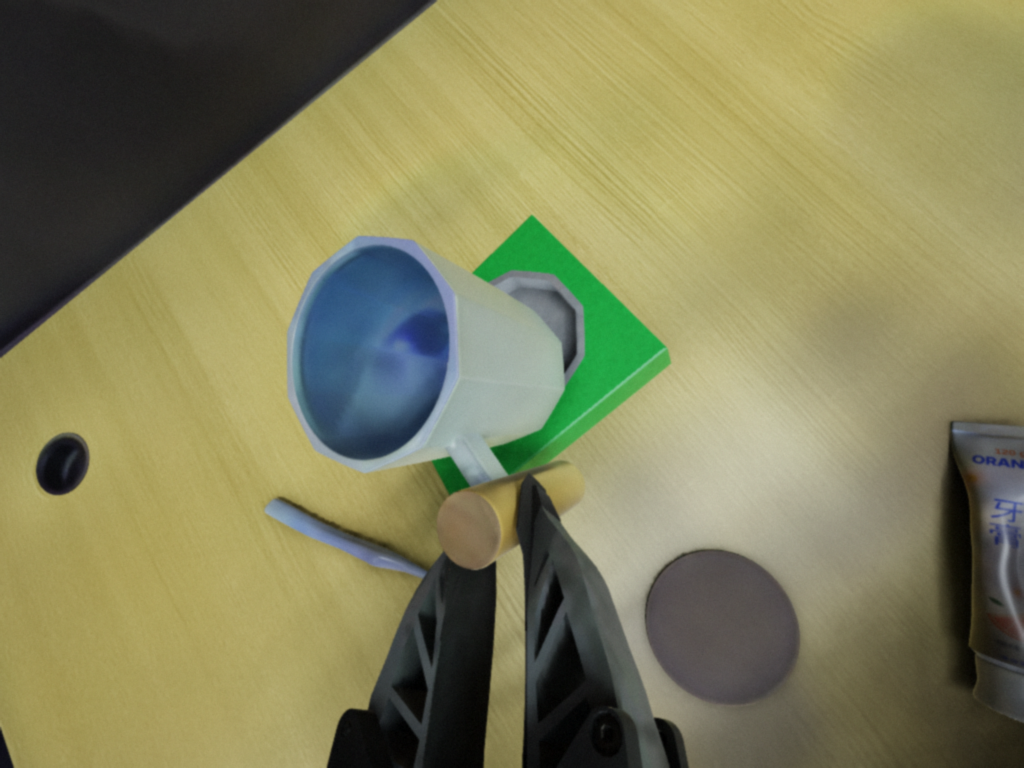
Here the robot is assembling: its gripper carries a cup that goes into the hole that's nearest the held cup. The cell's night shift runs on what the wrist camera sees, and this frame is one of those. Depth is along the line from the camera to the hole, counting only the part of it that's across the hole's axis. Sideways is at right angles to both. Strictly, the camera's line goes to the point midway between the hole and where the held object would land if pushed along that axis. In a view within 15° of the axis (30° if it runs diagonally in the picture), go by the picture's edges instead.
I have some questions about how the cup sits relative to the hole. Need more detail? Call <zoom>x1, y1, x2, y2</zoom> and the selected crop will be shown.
<zoom>340, 180, 700, 540</zoom>
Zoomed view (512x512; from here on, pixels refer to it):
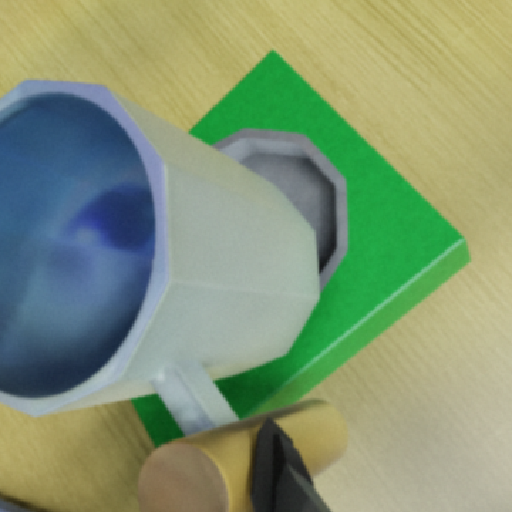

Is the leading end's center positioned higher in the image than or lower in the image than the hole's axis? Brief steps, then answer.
Leading end at (228, 275), hole at (241, 229)
Gap along the axis ≈ 8.7 mm
Pushed straight in, it lands at (237, 280)
Its miss has a component of 44.7 px down in the image
Scale that way ≈ 2.33 px/mm
Offset = 44.7 / 2.33 = 19.2 mm
Answer: lower

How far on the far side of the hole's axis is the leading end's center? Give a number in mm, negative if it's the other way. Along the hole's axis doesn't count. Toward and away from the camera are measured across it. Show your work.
Leading end at (228, 275), hole at (241, 229)
Gap along the axis ≈ 8.7 mm
Pushed straight in, it lands at (237, 280)
Its miss has a component of 23.5 px closer to the camera
Scale that way ≈ 2.0 px/mm
Offset = 23.5 / 2.0 = 11.8 mm
Answer: -11.8

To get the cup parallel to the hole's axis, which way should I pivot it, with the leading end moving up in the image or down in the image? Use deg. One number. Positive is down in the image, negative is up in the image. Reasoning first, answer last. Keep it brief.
Leading end at (228, 275)
50 mm back along its center line: (156, 264)
If it were straight, that would be at (160, 238)
The difference has a component of 23.0 px down in the image
At about 3.01 px/mm, that's 23.0 / 3.01 = 7.6 mm
Its back end leans asin(7.6 / 50) = 9° that way, so its leading end points up in the image
Answer: 9

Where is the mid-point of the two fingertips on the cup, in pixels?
(232, 430)

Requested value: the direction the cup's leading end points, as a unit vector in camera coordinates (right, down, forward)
[0.44, 0.05, 0.89]
